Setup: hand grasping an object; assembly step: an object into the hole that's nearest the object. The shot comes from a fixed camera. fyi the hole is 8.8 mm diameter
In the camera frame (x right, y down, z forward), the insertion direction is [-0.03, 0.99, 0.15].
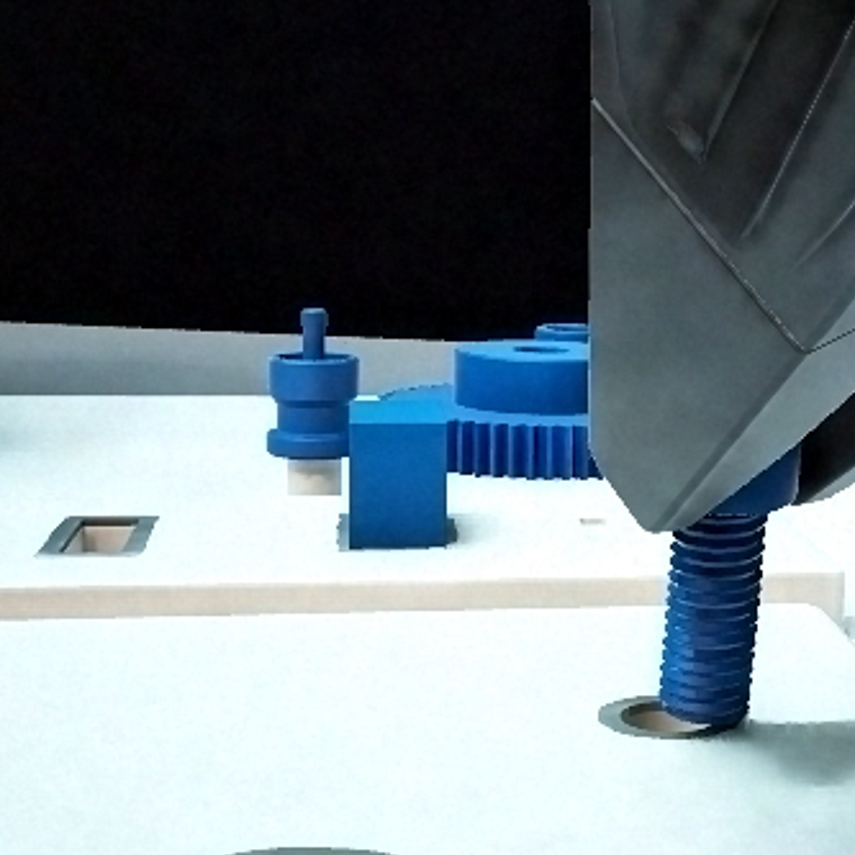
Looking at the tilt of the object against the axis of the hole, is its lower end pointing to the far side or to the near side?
far side

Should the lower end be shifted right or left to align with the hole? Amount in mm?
left, 3 mm

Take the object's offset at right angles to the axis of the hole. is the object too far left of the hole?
no

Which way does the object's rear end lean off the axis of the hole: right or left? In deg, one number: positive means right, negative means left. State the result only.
+2

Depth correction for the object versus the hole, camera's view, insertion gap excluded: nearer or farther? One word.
farther

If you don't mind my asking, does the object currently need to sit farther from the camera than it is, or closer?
farther

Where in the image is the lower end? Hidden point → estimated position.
[703, 705]

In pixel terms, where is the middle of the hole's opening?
[668, 716]

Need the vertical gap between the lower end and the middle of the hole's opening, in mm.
2 mm

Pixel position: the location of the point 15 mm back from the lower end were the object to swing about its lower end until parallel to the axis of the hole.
[708, 541]

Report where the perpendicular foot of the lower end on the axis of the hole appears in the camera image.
[668, 697]
